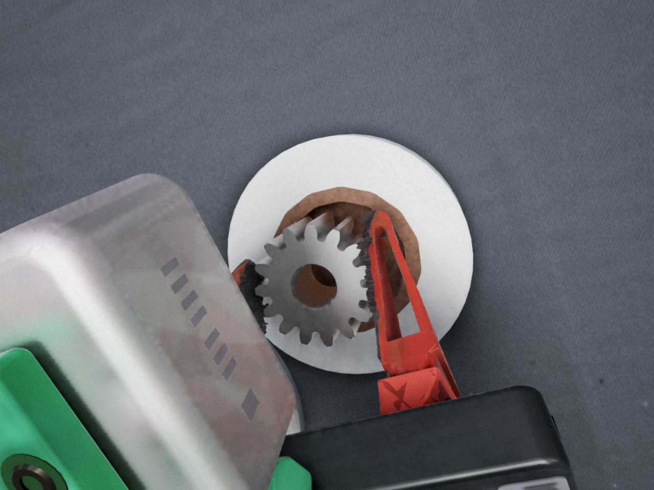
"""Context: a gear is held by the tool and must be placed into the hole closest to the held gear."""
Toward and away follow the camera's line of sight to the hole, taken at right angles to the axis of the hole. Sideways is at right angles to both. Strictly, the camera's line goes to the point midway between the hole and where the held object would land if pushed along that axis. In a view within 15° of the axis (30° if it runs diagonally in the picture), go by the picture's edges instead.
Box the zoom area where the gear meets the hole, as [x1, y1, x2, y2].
[190, 70, 470, 350]
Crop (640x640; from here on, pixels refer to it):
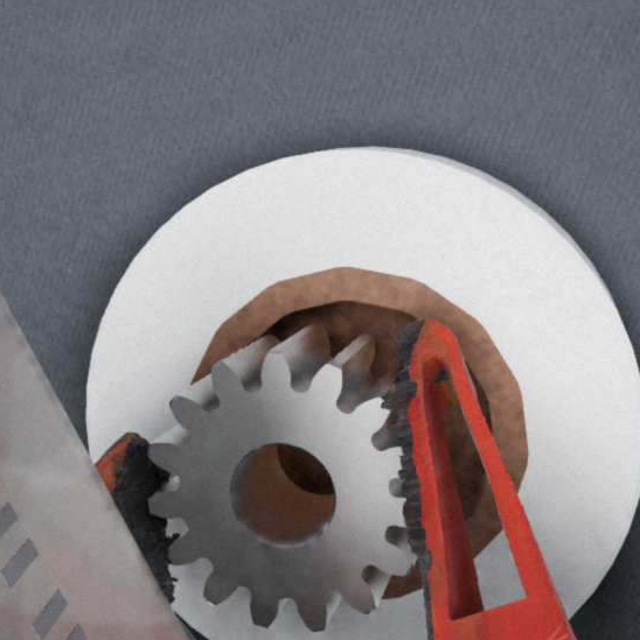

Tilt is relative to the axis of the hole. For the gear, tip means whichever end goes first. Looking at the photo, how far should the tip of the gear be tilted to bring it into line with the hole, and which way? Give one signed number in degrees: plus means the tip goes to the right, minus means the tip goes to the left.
-2.7°

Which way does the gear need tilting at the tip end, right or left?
Left

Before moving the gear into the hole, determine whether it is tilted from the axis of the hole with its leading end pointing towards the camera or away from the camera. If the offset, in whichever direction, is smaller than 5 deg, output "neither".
neither

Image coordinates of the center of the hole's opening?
[351, 440]

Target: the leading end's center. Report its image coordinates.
[321, 450]

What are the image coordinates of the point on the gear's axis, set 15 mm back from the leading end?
[299, 476]

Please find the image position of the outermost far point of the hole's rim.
[284, 549]

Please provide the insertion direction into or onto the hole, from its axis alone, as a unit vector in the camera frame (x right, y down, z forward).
[0.20, -0.25, 0.95]

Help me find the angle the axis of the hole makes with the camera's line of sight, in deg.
19.2

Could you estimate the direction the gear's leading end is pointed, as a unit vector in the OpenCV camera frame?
[0.23, -0.22, 0.95]

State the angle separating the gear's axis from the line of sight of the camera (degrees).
20.2

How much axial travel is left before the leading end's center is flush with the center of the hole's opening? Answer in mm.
6.8 mm

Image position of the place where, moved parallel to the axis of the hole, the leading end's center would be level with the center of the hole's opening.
[329, 438]

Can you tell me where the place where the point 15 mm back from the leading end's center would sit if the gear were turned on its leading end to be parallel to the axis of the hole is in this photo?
[303, 479]
